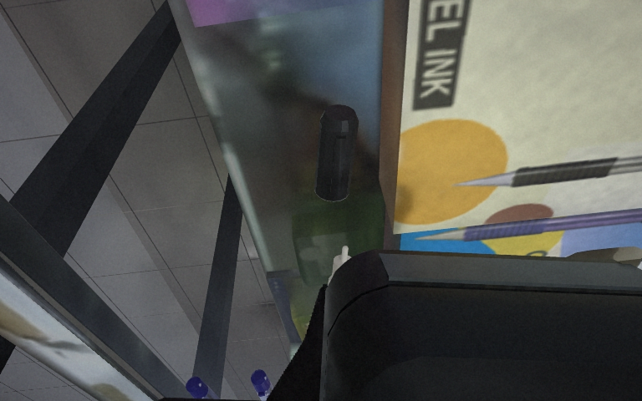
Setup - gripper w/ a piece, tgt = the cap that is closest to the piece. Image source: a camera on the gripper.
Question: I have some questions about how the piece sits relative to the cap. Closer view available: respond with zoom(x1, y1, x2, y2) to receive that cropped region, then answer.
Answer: zoom(280, 130, 420, 270)
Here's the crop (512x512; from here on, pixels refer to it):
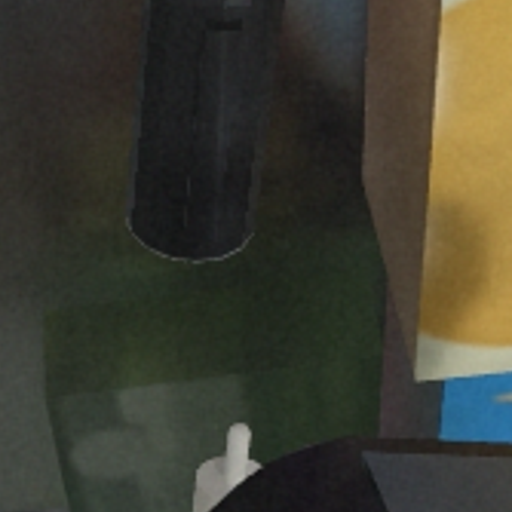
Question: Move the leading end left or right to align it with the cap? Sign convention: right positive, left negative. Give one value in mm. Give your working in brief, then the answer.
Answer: Leading end at (240, 424), cap at (190, 219)
Gap along the axis ≈ 30.2 mm
Pushed straight in, it lands at (279, 188)
Its miss has a component of 83.9 px right
Scale that way ≈ 12.47 px/mm
Offset = 83.9 / 12.47 = 6.7 mm
=> -6.7
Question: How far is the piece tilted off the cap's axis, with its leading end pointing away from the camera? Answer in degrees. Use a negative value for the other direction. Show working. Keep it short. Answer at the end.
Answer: Leading end at (240, 424)
10 mm back along its center line: (230, 506)
If it were straight, that would be at (230, 487)
The difference has a component of 20.0 px toward the camera
At about 8.03 px/mm, that's 20.0 / 8.03 = 2.5 mm
Its tail end leans asin(2.5 / 10) = 14° that way, so its leading end points away from the camera
=> 14
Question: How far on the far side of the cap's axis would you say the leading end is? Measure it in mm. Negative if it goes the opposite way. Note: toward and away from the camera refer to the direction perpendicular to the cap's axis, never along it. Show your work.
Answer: Leading end at (240, 424), cap at (190, 219)
Gap along the axis ≈ 30.2 mm
Pushed straight in, it lands at (279, 188)
Its miss has a component of 42.7 px away from the camera
Scale that way ≈ 8.18 px/mm
Offset = 42.7 / 8.18 = 5.2 mm
=> 5.2
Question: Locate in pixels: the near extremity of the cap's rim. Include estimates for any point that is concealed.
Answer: (183, 257)
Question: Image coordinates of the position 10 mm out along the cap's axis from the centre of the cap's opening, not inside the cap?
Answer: (180, 307)
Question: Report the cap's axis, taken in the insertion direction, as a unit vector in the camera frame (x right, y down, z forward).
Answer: [0.06, -0.72, -0.69]
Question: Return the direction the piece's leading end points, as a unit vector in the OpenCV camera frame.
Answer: [0.07, -0.87, -0.49]
